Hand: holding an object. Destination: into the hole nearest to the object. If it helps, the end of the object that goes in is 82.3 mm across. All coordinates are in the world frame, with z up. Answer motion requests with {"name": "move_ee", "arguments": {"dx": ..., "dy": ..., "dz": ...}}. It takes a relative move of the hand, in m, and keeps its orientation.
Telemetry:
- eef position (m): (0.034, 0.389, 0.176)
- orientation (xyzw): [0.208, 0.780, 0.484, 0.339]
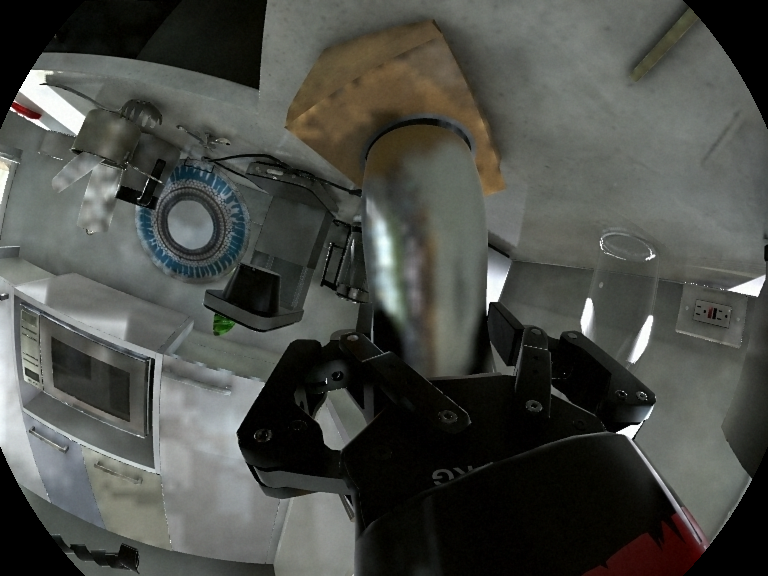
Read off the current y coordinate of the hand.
0.389 m
